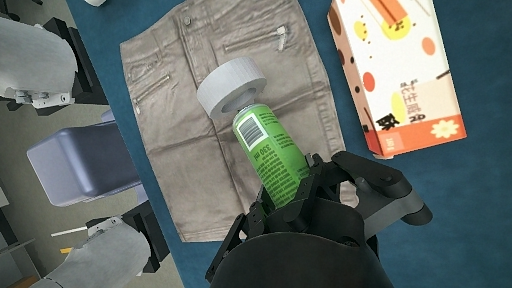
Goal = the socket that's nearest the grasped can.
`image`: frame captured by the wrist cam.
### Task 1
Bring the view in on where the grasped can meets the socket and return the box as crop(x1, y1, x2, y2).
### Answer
crop(160, 60, 330, 230)
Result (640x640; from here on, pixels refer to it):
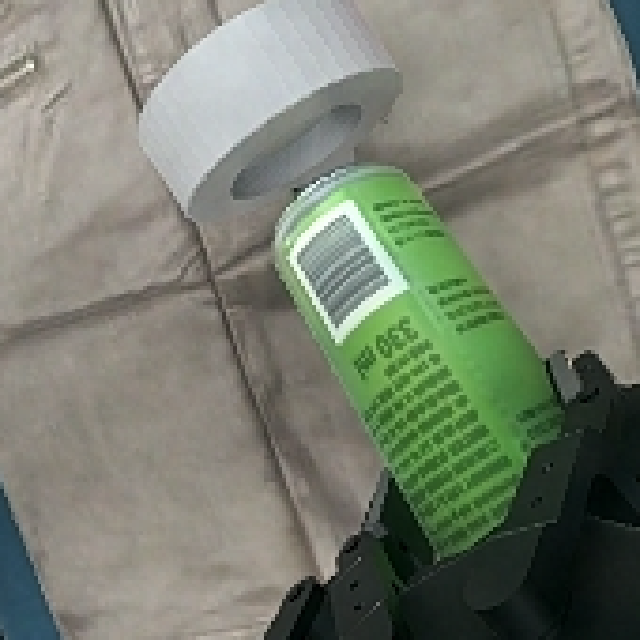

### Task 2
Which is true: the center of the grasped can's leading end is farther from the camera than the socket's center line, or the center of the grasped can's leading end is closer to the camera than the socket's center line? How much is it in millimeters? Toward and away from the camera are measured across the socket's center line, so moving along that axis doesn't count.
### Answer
Hard to tell from this view: probably between 16 mm closer and 6 mm farther. A closer look or another angle would help.

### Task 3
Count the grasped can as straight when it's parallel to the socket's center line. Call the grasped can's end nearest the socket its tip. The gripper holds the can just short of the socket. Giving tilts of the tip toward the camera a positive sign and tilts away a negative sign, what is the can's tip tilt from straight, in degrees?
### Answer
-23°

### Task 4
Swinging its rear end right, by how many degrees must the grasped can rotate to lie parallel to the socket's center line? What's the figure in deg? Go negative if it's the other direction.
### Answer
0
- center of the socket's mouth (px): (297, 154)
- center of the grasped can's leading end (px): (334, 210)
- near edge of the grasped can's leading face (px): (312, 176)
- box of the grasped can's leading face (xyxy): [274, 159, 391, 254]
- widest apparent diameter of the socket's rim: 157 px
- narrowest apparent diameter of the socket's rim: 43 px
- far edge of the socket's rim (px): (308, 170)
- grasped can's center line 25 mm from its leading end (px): (367, 262)
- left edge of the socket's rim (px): (233, 197)
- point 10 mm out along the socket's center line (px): (312, 176)
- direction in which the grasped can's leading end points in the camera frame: [-0.48, -0.79, 0.38]
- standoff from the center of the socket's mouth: 26 mm
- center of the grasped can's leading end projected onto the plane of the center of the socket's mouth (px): (294, 149)
